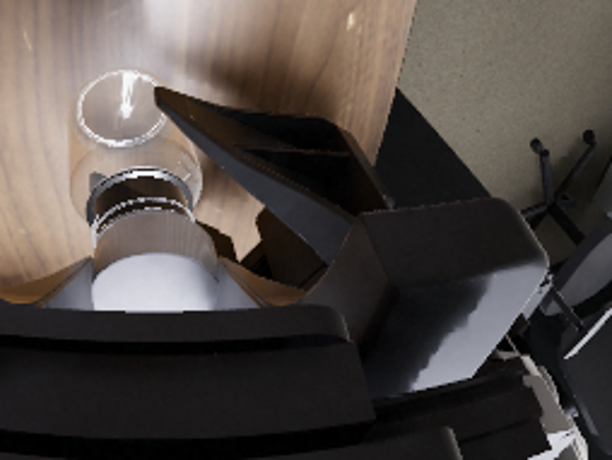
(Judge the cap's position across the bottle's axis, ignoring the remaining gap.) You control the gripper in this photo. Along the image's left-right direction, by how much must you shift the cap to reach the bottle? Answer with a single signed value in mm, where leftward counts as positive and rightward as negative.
+2.6 mm

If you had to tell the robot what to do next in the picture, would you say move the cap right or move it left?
I'd say move it left.

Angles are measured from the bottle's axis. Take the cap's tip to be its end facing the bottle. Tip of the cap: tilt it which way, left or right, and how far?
7° to the left

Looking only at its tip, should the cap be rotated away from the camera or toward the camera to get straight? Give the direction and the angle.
Toward the camera, 9°
